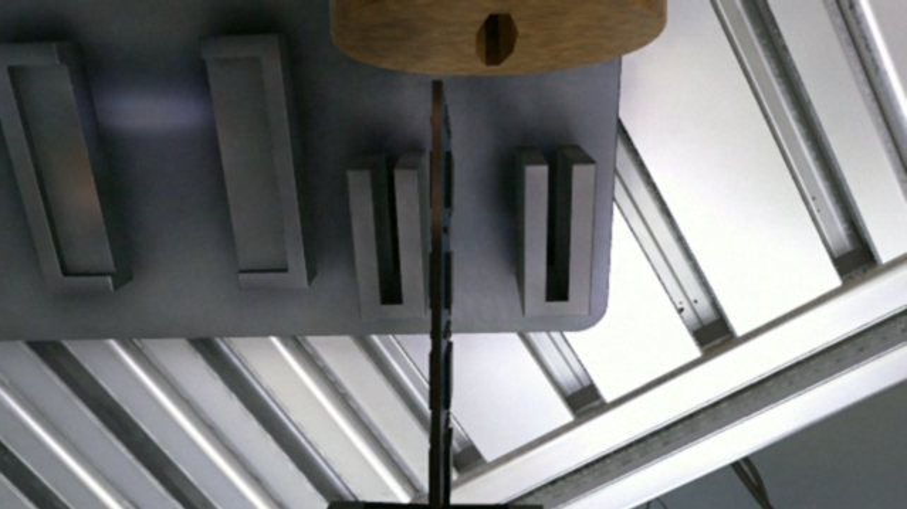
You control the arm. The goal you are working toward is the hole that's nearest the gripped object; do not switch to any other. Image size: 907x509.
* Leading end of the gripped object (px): (443, 105)
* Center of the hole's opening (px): (495, 44)
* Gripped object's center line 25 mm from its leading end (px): (442, 264)
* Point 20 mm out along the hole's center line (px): (497, 166)
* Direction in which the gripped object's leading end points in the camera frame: [0.01, -1.00, -0.03]
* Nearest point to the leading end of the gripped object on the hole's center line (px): (496, 109)
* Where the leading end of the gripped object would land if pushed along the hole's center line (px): (441, 35)
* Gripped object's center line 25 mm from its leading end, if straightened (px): (446, 264)
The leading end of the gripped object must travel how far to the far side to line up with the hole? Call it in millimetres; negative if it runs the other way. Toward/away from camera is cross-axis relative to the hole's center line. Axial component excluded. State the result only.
+6.5
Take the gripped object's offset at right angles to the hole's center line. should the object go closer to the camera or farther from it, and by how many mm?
farther from the camera, 6.5 mm
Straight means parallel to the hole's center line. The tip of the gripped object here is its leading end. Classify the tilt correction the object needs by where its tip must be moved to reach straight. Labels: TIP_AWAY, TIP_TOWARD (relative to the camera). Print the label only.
TIP_TOWARD
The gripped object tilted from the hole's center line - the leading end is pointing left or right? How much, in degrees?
1.4° right
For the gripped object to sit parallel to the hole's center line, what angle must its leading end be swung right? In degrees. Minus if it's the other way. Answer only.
-1.4
